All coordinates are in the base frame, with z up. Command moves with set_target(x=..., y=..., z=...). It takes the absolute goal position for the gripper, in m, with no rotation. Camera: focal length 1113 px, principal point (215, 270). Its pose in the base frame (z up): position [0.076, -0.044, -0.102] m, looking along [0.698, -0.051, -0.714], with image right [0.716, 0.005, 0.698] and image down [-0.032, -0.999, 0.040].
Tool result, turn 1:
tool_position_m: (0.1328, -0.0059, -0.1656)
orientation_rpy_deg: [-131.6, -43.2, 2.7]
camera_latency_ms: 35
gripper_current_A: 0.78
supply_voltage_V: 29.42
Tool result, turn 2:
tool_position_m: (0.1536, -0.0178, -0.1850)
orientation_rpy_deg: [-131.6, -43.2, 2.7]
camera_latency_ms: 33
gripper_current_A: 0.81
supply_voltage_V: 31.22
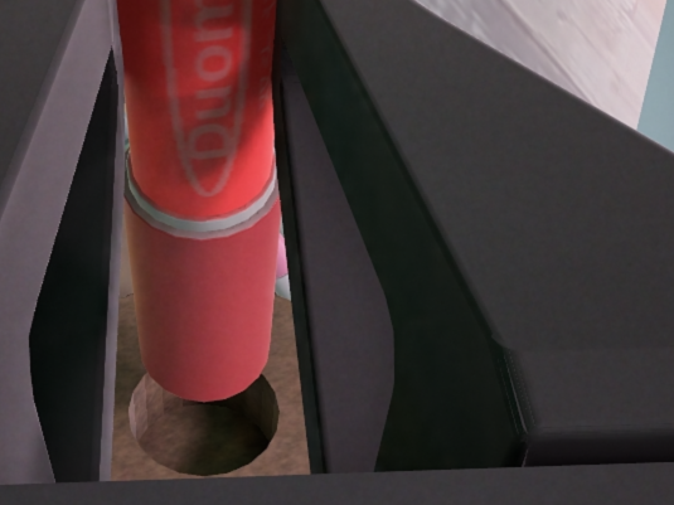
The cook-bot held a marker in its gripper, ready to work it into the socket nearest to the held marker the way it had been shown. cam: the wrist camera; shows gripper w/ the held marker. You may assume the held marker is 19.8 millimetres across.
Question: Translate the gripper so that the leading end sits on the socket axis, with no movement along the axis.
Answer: set_target(x=0.1535, y=-0.0178, z=-0.1850)
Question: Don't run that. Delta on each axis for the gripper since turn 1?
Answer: (0.0208, -0.0119, -0.0194)
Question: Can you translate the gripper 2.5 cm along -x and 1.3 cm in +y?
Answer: set_target(x=0.1286, y=-0.0048, z=-0.1850)
